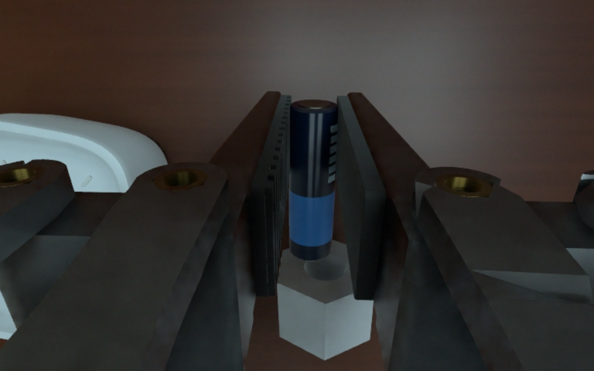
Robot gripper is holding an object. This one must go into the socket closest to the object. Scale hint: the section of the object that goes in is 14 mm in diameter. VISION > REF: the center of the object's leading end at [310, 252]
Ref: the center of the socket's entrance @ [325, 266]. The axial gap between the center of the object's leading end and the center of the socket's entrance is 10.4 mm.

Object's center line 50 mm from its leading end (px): [314, 104]
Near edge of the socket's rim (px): [325, 280]
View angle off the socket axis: 52°
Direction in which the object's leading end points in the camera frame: [-0.01, 0.90, 0.43]
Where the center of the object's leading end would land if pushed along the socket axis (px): [310, 277]
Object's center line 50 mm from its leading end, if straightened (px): [309, 104]
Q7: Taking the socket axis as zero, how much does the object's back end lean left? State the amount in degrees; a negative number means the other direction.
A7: -1
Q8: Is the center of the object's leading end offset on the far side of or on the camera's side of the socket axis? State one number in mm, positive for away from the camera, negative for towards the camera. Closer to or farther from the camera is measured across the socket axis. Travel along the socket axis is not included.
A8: -6.0
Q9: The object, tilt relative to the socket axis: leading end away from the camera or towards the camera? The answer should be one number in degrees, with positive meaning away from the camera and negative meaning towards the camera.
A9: -1
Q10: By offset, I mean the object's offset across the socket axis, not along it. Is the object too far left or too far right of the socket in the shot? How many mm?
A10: Left, 5.3 mm
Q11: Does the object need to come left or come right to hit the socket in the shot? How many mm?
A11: Right, 5.3 mm
